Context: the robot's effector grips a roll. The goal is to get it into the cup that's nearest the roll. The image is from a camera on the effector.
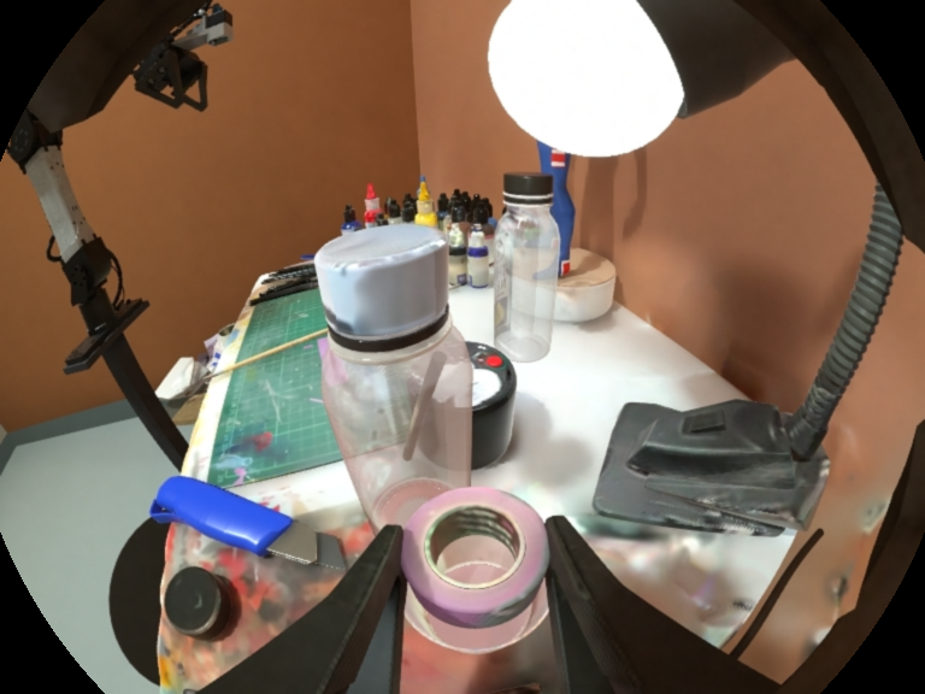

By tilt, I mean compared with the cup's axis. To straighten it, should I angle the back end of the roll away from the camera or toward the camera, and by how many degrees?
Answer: Toward the camera, 5 degrees
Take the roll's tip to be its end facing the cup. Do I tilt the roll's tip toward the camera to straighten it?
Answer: No.
